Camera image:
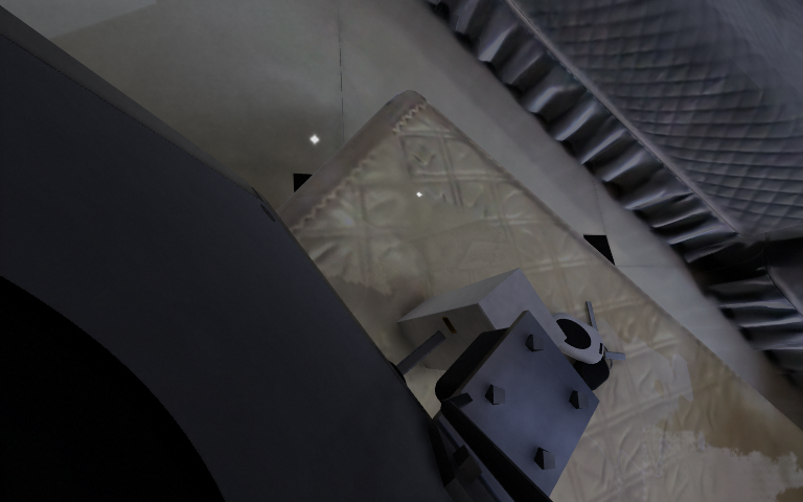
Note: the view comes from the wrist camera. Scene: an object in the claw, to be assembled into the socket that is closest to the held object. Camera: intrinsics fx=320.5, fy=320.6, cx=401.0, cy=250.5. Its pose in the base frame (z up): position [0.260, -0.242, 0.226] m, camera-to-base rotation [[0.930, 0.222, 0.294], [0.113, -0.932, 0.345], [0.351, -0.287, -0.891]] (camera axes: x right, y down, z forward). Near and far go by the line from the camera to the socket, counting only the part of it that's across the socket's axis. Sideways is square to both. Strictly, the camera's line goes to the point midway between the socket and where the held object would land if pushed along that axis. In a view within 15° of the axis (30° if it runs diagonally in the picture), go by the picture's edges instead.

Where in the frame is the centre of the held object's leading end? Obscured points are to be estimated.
x=442, y=334

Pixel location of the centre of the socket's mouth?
x=449, y=325

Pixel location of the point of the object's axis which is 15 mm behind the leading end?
x=421, y=352

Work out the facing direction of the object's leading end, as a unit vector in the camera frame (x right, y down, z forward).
[0.77, -0.51, 0.38]

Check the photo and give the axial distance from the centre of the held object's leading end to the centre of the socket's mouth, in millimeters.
5

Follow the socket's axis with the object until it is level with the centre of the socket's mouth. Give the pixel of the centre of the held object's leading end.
x=448, y=329

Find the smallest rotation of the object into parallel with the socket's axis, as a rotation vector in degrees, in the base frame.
[-3, 3, -1]

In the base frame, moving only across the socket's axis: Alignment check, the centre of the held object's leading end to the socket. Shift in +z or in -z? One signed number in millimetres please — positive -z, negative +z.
-3

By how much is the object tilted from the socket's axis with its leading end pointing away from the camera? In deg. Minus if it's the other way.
-5

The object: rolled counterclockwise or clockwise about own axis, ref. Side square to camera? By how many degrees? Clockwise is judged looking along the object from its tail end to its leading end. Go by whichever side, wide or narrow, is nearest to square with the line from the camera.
Unclear from this view: somewhere between 13° clockwise and 29° counterclockwise. A closer look or another angle would help.

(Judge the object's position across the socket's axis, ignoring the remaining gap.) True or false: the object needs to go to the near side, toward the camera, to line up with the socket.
True

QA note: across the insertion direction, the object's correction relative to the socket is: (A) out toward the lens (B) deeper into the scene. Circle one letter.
A

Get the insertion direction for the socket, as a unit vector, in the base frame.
[0.73, 0.68, 0.00]

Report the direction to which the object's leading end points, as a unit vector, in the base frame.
[0.71, 0.70, 0.08]

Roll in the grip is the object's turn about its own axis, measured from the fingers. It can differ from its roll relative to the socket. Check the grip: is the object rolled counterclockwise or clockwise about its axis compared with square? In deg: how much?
Can't tell exactly from this view: probably between 20° clockwise and 22° counterclockwise. A closer look or another angle would help.

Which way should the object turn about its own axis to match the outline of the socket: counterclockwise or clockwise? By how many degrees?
Unclear from this view: somewhere between 55° clockwise and 13° clockwise. A closer look or another angle would help.
